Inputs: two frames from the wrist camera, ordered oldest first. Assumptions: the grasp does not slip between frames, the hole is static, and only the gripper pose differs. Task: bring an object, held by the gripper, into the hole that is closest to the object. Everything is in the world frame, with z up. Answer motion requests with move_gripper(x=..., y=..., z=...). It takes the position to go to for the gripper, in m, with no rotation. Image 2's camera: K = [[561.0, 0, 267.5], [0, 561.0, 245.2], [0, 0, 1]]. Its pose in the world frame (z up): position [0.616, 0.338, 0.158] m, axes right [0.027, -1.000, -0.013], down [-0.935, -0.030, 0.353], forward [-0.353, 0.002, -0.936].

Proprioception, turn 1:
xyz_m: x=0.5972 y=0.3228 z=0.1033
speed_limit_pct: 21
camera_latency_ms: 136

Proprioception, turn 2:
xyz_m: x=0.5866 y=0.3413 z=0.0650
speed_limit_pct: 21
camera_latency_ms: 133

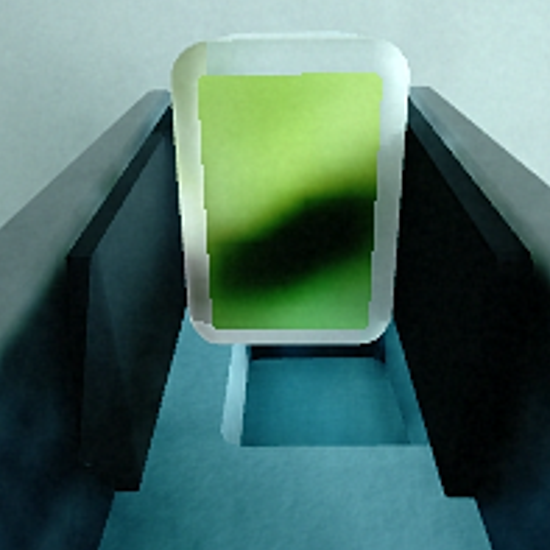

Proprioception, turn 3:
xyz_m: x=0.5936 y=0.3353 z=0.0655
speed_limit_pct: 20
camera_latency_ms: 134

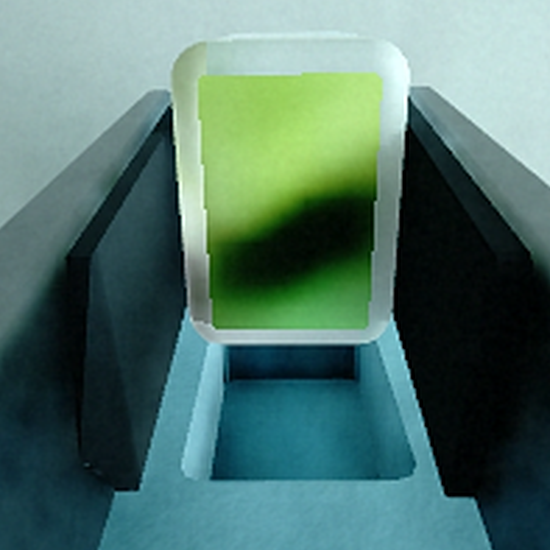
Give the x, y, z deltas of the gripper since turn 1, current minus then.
x=-0.0036 y=0.0125 z=-0.0378
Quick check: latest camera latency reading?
134 ms
